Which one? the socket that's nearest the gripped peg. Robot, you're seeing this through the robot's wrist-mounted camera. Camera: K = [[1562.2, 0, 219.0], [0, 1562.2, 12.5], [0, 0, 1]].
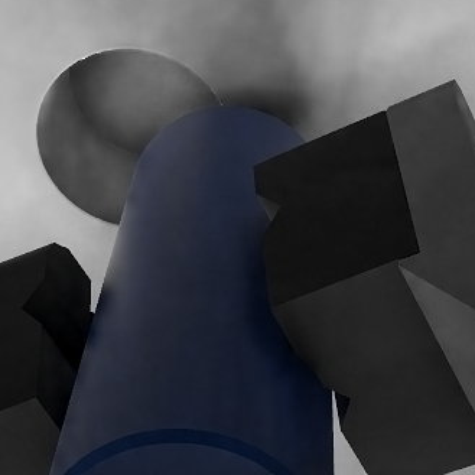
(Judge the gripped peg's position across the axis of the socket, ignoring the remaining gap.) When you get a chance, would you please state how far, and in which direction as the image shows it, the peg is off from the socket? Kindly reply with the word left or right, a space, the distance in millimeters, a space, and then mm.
right 9.2 mm
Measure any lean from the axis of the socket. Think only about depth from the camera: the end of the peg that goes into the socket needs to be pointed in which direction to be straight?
Toward the camera
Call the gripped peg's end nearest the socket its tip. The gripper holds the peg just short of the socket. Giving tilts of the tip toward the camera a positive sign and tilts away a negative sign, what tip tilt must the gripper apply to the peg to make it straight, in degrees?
+5°
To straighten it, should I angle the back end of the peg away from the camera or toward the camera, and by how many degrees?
Away from the camera, 5 degrees
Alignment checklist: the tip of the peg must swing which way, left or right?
right
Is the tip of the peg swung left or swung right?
It's swung left.
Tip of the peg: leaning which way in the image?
Left
